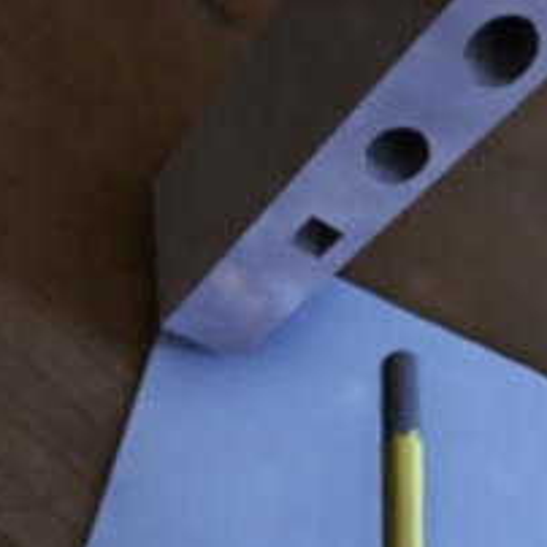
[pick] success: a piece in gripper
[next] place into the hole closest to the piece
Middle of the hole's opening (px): (396, 156)
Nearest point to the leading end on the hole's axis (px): (398, 370)
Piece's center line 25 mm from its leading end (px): (401, 501)
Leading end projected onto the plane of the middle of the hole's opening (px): (398, 143)
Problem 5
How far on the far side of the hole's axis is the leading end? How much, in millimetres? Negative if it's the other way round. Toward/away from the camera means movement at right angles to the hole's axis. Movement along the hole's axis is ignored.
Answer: -3
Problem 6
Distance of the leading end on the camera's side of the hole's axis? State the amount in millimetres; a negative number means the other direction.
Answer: 3
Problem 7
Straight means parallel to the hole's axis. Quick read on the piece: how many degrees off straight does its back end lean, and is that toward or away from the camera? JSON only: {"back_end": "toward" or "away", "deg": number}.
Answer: {"back_end": "toward", "deg": 5}
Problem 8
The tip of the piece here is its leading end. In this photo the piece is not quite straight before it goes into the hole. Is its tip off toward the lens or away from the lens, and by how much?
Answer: Away from the lens, 5°
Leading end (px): (399, 361)
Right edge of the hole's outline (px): (430, 151)
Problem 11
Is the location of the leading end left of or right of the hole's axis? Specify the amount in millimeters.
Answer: 0 mm
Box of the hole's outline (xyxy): [364, 127, 430, 183]
